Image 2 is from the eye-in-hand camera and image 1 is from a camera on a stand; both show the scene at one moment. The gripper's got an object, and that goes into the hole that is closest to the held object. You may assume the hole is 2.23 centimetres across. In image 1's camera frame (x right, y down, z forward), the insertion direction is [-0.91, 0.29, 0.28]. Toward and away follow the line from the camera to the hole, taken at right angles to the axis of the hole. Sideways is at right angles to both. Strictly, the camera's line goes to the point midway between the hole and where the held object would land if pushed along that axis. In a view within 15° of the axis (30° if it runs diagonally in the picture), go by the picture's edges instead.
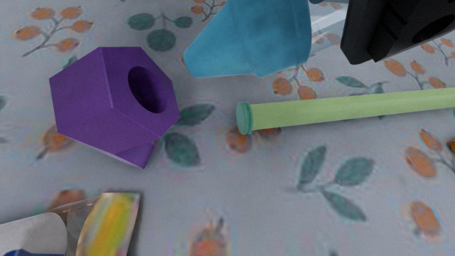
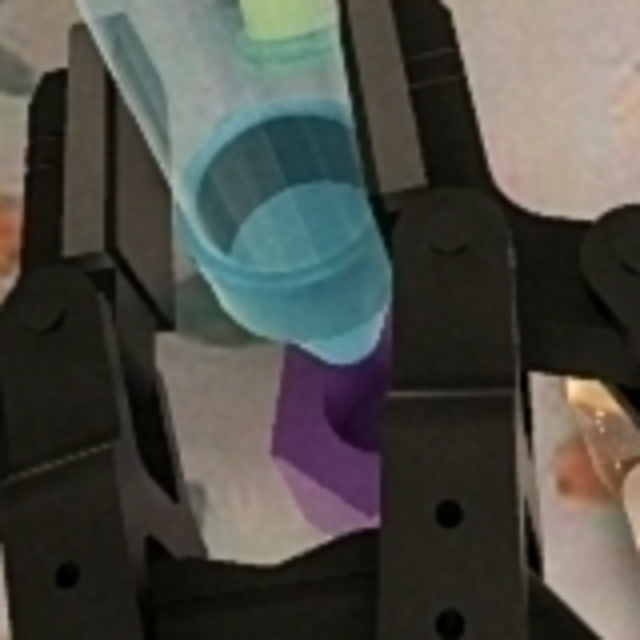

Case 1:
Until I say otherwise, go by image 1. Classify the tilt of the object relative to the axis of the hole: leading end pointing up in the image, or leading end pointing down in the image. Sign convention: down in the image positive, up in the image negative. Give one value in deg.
0.9
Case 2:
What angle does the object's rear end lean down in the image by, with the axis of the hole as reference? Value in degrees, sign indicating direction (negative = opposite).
-0.9
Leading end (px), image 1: (190, 65)
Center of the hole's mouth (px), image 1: (150, 90)
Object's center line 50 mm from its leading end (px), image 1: (317, 3)
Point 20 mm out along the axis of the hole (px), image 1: (186, 73)
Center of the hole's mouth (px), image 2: (383, 395)
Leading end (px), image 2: (346, 335)
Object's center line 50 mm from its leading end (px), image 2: (272, 152)
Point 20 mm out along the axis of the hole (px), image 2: (363, 337)
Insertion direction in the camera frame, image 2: [0.25, 0.66, 0.71]
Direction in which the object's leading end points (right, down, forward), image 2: [0.26, 0.65, 0.71]
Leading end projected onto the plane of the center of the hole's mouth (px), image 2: (370, 400)
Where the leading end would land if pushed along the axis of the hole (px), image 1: (149, 85)
